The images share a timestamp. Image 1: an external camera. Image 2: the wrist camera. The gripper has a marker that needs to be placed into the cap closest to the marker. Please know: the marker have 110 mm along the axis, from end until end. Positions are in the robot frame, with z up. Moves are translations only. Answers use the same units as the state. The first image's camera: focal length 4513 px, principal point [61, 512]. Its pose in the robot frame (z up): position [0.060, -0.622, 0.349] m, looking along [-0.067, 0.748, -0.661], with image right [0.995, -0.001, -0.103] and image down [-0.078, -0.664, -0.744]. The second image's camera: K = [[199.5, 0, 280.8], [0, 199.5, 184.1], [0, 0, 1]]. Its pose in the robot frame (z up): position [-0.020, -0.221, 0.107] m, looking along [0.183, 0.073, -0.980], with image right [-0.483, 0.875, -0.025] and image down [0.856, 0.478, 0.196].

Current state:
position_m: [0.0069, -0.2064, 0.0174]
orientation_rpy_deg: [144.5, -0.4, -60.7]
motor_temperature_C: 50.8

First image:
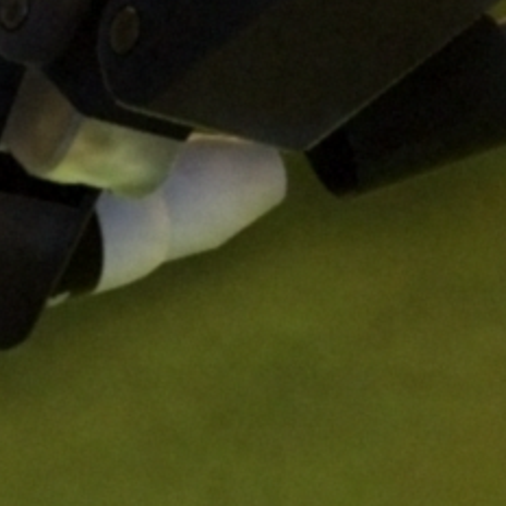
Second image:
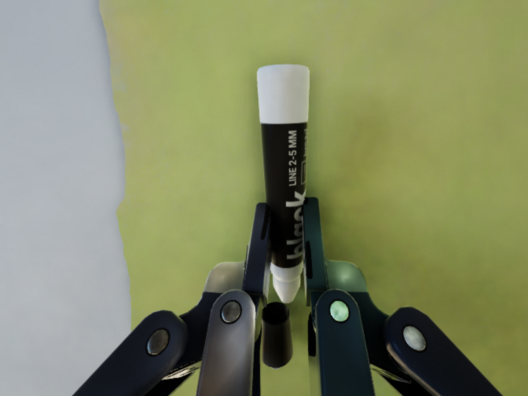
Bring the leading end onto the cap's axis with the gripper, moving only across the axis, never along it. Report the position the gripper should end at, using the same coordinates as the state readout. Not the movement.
[0.0098, -0.2117, 0.0230]
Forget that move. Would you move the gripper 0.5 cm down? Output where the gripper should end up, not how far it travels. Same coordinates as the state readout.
[0.0069, -0.2064, 0.0124]
